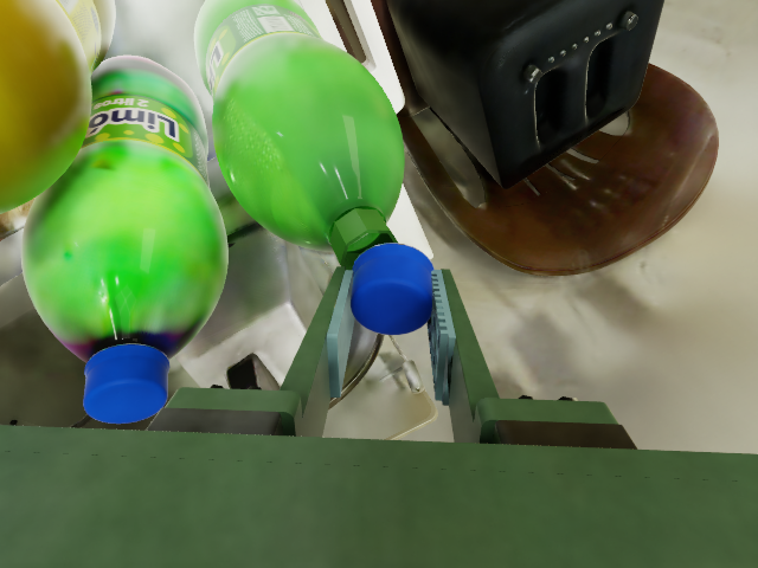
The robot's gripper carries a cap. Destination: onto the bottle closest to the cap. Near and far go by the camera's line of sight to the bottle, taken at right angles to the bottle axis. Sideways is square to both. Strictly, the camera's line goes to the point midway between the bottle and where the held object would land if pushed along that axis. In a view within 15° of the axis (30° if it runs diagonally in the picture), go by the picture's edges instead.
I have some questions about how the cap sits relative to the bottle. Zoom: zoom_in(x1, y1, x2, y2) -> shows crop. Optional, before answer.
zoom_in(290, 220, 440, 370)
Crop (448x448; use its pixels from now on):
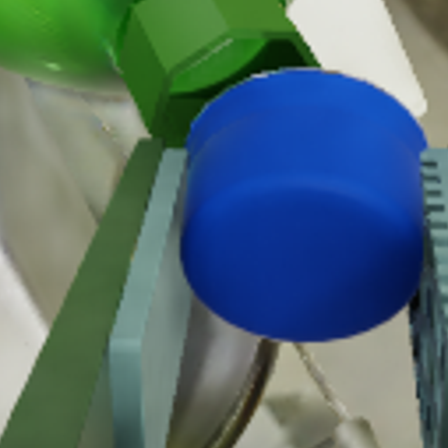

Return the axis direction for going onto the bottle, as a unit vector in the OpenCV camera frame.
[-0.35, -0.65, 0.67]

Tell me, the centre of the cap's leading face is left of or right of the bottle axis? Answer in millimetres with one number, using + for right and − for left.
3.7

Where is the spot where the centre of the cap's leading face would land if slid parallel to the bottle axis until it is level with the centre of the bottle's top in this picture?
(273, 107)

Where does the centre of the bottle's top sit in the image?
(239, 103)

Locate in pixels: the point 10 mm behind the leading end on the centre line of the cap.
(304, 219)

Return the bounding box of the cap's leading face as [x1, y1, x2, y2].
[184, 68, 430, 247]

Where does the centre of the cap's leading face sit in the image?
(306, 164)

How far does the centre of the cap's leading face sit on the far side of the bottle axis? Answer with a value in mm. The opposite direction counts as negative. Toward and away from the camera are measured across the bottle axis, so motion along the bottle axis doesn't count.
3.7

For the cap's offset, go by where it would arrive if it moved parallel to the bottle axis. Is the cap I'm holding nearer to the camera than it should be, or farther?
It's farther than it should be.

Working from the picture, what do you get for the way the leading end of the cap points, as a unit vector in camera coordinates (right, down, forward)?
[0.05, -0.70, 0.71]
